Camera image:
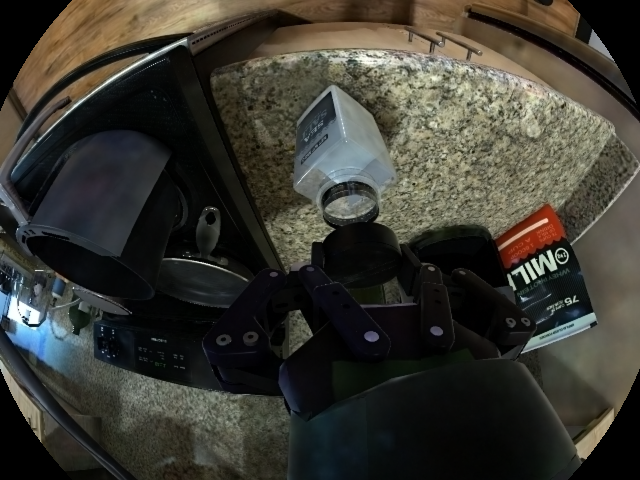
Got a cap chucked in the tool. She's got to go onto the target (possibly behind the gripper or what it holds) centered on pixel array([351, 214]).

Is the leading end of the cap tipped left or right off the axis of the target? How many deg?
0°
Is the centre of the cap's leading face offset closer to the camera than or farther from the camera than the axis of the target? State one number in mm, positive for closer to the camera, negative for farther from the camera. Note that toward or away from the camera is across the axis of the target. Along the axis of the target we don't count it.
6
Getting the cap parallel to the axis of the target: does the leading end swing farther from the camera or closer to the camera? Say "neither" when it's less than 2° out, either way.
Closer
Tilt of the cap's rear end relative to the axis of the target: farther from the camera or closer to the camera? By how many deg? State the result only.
Closer, 7°
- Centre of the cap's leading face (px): [359, 248]
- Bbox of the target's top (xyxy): [321, 193, 380, 231]
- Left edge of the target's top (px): [321, 219]
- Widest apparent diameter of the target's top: 60 px
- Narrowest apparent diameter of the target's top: 37 px
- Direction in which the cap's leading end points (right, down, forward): [-0.01, -0.78, 0.63]
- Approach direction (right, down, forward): [-0.04, -0.84, 0.54]
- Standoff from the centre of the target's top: 35 mm
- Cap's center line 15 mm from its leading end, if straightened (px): [362, 267]
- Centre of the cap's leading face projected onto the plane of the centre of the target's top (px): [354, 209]
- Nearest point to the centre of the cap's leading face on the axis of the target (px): [356, 252]
